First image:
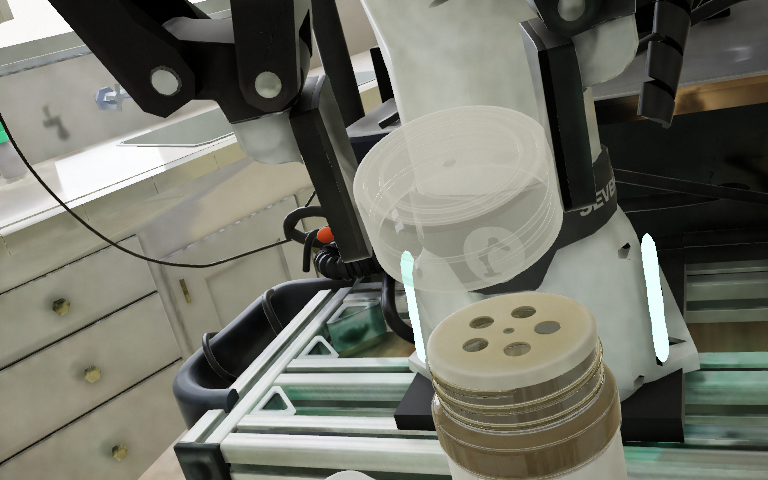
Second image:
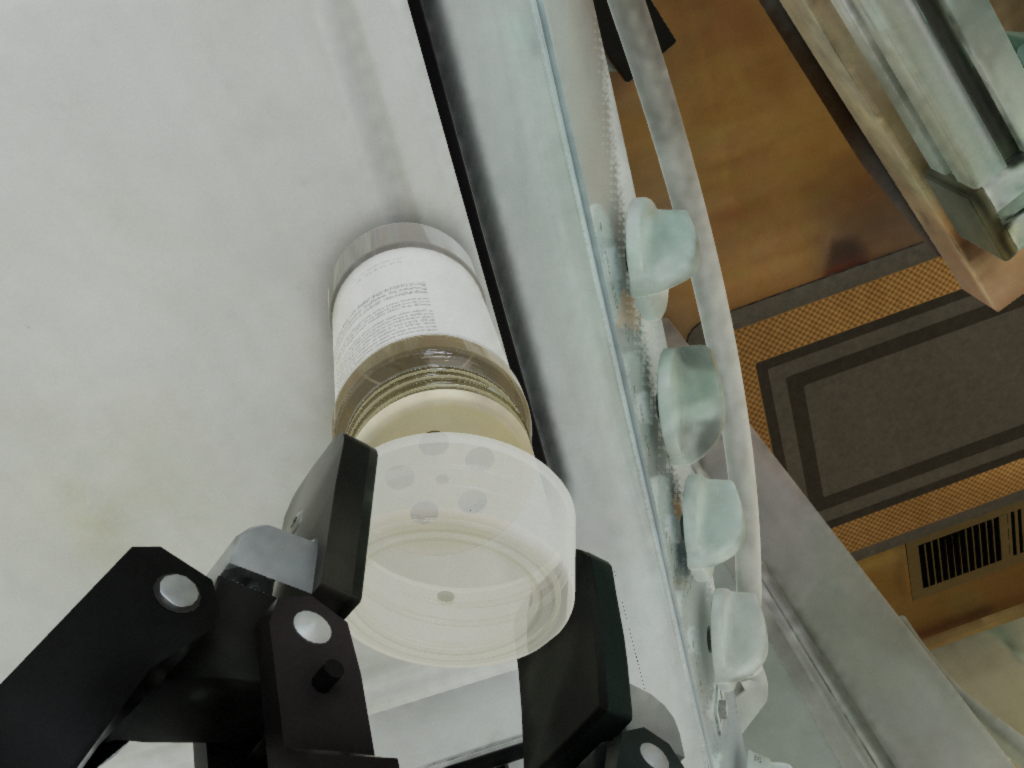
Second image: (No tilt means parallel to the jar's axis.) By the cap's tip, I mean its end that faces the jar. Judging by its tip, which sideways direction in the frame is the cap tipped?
Right

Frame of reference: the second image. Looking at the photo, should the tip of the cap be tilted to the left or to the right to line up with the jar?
To the left.

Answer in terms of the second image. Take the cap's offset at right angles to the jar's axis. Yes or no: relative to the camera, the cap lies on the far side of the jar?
No

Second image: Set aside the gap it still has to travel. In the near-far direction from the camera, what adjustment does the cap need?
Move it farther from the camera.

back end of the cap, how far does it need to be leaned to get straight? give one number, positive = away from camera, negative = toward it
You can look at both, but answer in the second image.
-14°

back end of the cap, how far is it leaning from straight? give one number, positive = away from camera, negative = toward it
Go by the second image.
+14°

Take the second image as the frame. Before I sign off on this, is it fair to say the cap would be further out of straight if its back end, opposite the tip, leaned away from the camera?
Yes
